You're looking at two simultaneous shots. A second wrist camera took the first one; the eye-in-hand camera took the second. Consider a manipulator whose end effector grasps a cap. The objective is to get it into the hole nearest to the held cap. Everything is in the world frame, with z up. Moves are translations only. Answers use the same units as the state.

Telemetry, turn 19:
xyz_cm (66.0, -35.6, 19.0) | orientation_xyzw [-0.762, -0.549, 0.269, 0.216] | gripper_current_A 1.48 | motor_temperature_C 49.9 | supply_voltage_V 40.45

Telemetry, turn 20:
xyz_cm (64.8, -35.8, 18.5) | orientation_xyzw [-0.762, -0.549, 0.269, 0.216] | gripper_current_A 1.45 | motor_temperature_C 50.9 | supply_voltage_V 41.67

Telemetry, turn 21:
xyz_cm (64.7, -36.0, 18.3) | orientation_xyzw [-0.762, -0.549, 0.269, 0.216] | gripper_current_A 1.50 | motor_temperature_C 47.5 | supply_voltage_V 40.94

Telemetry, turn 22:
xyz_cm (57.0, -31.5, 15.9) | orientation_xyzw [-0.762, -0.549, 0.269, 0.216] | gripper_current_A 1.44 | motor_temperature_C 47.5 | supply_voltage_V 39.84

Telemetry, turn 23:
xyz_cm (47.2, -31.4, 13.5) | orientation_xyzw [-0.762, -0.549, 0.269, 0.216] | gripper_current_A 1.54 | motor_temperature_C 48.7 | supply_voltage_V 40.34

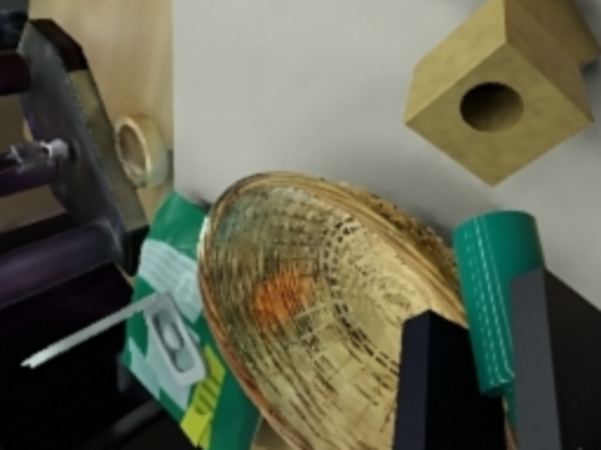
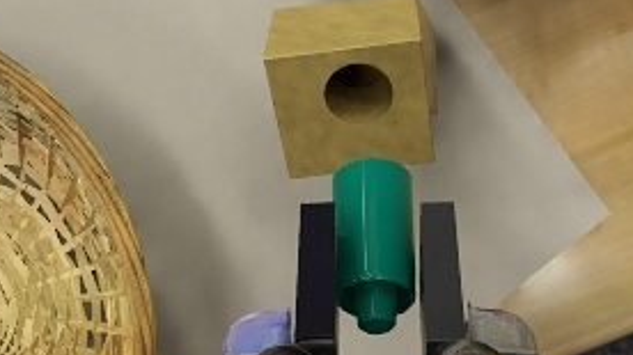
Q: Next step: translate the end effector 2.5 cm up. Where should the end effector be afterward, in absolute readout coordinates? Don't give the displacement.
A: (47.2, -31.4, 16.0)
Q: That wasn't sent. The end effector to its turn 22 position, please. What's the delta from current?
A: (9.8, -0.1, 2.4)
